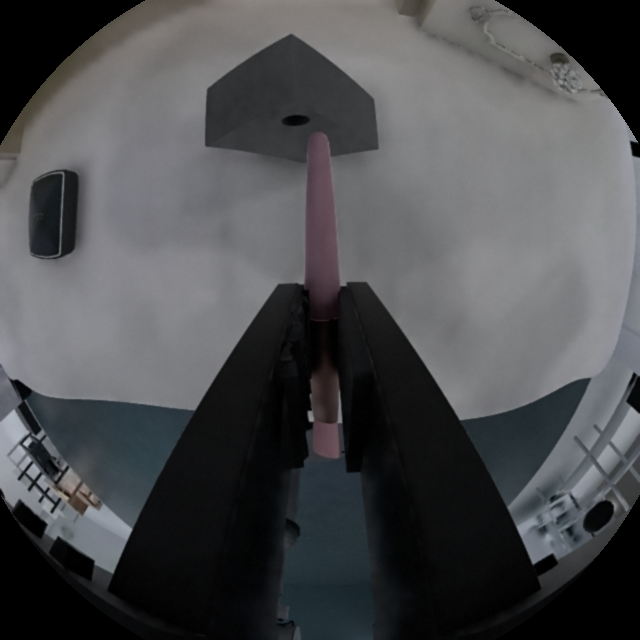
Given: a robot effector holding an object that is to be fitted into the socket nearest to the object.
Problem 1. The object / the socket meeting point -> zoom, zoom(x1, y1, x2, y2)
zoom(210, 80, 400, 270)
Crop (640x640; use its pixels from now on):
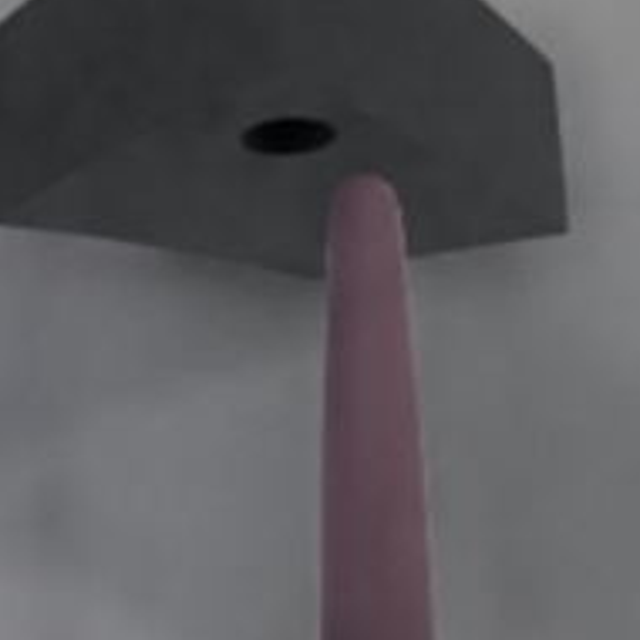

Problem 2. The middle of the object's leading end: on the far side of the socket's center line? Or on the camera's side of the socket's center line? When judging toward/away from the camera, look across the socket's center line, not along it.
Camera's side

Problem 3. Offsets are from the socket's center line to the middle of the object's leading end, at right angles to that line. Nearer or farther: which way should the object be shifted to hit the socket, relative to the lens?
Farther

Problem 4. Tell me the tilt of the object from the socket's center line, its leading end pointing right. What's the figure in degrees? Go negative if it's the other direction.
+1

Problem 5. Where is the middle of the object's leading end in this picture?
[364, 179]

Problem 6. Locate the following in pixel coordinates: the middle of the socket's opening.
[288, 137]

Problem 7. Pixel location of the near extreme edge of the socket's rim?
[285, 118]

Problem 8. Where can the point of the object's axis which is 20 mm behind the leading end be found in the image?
[370, 399]

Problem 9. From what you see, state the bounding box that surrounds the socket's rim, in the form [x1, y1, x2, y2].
[239, 118, 338, 154]

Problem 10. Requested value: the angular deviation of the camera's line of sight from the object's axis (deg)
68

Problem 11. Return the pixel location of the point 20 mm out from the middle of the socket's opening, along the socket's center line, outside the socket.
[298, 337]

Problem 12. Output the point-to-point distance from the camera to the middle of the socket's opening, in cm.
8.4 cm

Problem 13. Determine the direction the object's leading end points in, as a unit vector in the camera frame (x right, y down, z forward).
[-0.03, -0.93, -0.35]

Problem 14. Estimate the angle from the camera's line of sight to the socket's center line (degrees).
66

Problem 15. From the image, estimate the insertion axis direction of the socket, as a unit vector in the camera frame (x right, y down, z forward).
[-0.05, -0.93, -0.36]

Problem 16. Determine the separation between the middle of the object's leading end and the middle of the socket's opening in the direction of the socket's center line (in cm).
0.66

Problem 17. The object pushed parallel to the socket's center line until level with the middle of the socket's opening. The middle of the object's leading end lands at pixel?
[360, 114]

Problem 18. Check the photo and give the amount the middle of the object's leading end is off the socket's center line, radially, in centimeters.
0.76
